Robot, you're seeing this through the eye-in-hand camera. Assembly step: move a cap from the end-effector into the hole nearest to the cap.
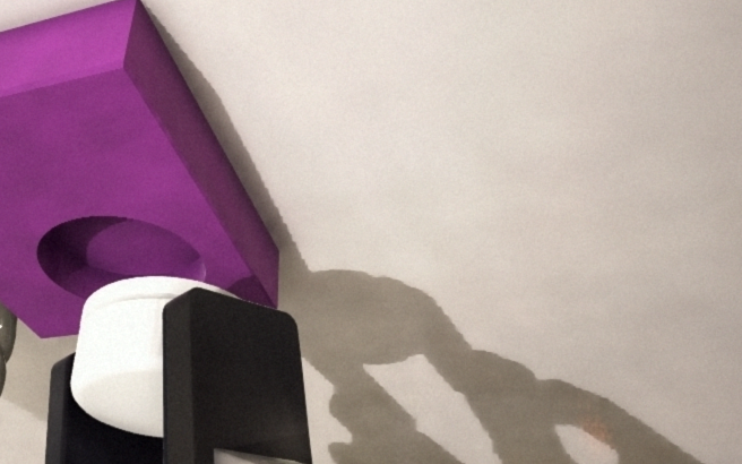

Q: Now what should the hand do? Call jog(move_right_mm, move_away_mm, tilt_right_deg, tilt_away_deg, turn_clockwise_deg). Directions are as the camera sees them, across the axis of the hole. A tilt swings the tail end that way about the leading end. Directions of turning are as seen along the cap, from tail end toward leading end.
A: jog(-11.1, 25.2, 0, 0, 0)
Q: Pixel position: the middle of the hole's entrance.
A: [121, 266]
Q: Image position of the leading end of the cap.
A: [171, 323]
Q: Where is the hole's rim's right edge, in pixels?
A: [204, 278]
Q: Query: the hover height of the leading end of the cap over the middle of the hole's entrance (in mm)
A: 25
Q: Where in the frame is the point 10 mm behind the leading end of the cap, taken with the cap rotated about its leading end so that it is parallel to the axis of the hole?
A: [165, 377]
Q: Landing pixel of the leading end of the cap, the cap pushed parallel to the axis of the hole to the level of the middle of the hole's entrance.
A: [185, 204]
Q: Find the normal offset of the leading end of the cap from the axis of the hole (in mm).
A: 28
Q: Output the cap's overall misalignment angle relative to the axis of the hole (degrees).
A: 0
